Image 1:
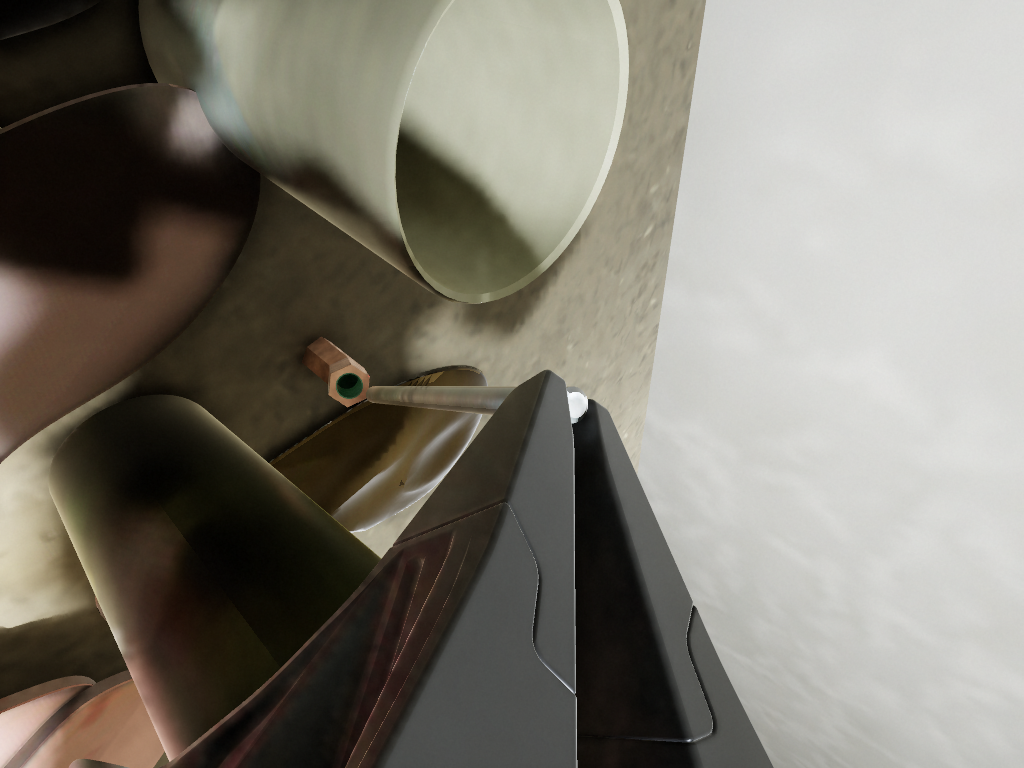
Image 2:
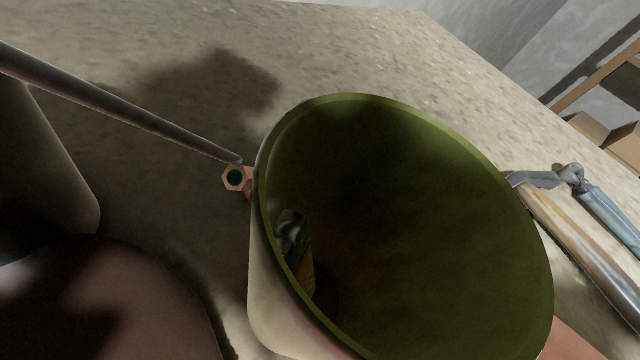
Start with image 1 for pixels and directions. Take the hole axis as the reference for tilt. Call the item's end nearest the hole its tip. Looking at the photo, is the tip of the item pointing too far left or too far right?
It's pointing too far left.
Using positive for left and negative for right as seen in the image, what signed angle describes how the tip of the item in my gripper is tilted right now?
9°
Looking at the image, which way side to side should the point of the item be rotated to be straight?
Right
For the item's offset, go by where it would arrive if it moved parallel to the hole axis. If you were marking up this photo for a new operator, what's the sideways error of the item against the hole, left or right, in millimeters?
Right, 9 mm
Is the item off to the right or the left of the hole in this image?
The right
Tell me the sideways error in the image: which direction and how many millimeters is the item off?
Right, 9 mm
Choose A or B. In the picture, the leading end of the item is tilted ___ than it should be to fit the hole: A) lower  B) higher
A
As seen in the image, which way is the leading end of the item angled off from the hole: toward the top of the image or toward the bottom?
bottom
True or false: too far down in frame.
True
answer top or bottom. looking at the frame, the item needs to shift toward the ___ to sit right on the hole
top
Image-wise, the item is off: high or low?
Low
